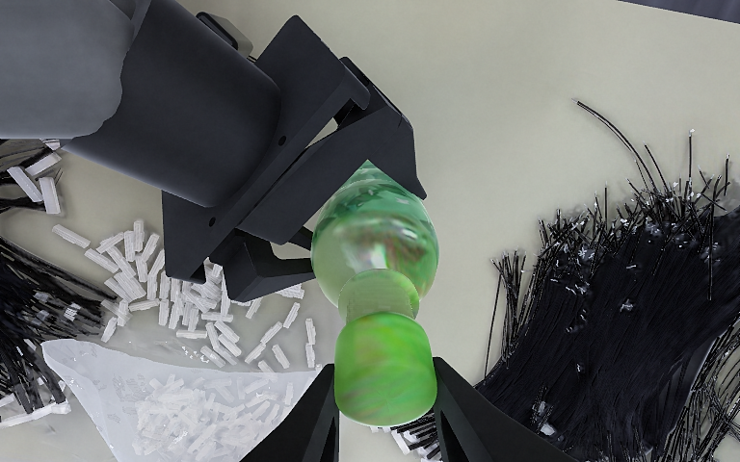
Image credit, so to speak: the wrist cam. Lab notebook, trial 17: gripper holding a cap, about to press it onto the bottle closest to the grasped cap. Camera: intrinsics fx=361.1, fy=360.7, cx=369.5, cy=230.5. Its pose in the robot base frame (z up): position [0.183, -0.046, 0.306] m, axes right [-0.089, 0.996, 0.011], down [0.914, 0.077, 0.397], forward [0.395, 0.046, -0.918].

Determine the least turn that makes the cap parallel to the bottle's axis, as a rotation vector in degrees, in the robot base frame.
[2, -7, 0]

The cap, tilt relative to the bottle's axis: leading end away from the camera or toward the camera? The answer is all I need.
toward

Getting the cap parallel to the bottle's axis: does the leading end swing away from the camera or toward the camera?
away

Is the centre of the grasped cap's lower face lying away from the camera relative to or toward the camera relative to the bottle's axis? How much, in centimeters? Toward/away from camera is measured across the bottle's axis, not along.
toward, 0.07 cm

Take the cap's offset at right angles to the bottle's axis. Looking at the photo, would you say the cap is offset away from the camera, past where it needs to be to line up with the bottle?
No

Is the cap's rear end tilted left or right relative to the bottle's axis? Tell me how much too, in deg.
right, 1°

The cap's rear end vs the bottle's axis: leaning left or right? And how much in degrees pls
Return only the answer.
right, 1°

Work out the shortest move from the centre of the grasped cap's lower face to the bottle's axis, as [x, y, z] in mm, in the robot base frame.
[0.7, 0.1, 0.0]

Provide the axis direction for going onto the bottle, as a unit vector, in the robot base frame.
[0.00, 0.00, -1.00]
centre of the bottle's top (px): [381, 335]
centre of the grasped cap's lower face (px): [381, 345]
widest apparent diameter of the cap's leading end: 93 px
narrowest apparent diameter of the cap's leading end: 64 px
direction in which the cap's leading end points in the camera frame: [-0.04, -0.51, 0.86]
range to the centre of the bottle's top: 12.7 cm

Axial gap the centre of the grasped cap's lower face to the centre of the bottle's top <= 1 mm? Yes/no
no
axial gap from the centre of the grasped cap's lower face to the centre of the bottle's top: 0.56 cm
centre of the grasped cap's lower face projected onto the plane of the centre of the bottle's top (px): [381, 333]
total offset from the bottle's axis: 0.07 cm
